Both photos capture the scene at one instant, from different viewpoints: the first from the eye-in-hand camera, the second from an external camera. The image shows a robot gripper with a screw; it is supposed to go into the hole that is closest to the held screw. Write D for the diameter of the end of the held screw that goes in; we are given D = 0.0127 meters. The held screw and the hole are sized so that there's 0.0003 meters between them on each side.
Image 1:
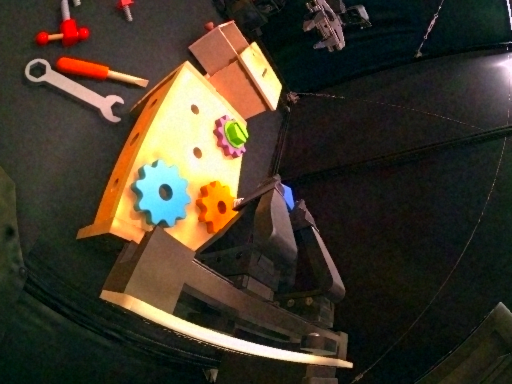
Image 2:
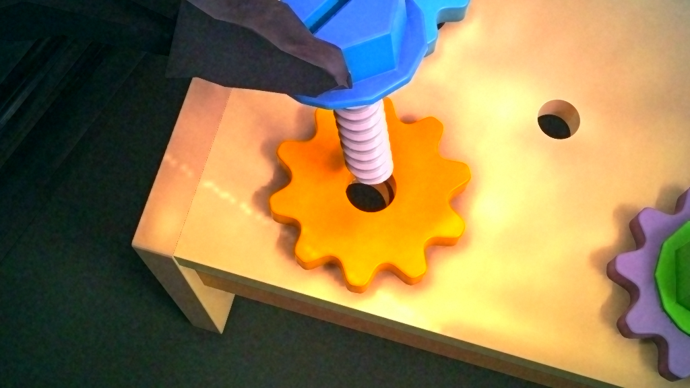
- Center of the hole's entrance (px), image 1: (222, 207)
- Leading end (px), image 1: (235, 204)
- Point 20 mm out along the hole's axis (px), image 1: (238, 203)
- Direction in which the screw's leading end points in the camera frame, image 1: [-0.66, 0.10, 0.74]
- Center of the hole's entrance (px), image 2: (370, 187)
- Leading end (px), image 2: (372, 168)
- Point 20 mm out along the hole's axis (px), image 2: (373, 163)
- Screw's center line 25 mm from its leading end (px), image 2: (360, 107)
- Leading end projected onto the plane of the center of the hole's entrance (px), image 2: (369, 187)
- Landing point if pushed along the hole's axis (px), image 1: (222, 207)
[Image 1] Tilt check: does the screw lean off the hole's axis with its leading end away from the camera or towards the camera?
Away
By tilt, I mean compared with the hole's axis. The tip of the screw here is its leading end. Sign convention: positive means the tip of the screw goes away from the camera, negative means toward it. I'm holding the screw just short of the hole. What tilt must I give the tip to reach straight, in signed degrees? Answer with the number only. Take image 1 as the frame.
-17
